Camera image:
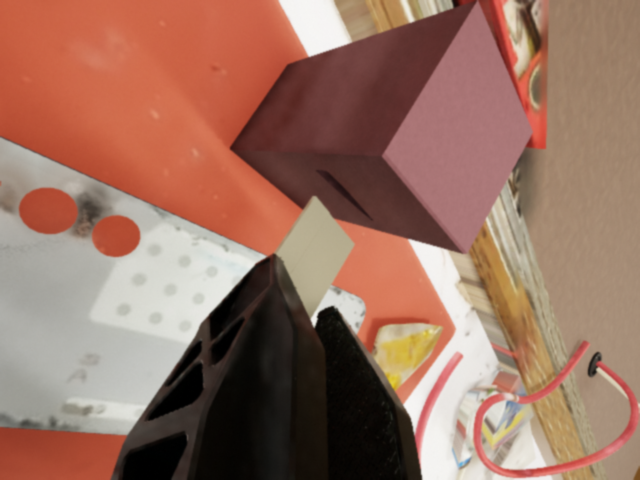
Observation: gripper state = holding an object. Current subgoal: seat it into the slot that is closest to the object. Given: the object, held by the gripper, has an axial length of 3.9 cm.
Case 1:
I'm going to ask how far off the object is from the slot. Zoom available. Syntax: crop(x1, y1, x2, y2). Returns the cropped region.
crop(210, 100, 430, 320)
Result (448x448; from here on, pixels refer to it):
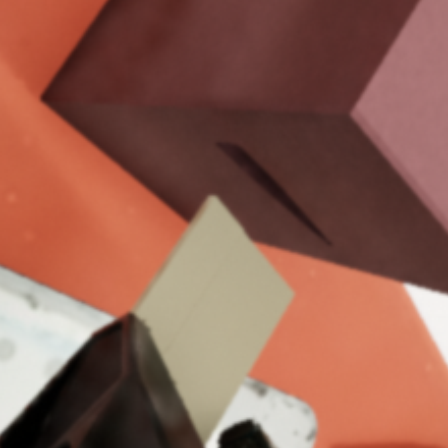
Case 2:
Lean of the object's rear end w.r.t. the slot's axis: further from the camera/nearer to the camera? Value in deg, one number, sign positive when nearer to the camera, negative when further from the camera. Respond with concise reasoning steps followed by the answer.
If it were straight, the object would be seen about 77° from end-on
It's seen about 65° from end-on
Its rear end leans 77 - 65 = 12° nearer to the camera, so its leading end points further from the camera
=> 12
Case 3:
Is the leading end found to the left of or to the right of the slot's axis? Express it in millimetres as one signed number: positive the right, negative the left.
0.5
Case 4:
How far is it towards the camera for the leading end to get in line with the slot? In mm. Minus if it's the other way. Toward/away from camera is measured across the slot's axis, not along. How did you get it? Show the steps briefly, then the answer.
Leading end at (255, 246), slot at (281, 197)
Gap along the axis ≈ 7.8 mm
Pushed straight in, it lands at (287, 196)
Its miss has a component of 3.8 px nearer to the camera
Scale that way ≈ 2.27 px/mm
Offset = 3.8 / 2.27 = 1.7 mm
=> -1.7
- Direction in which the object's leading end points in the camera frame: [0.50, -0.79, 0.36]
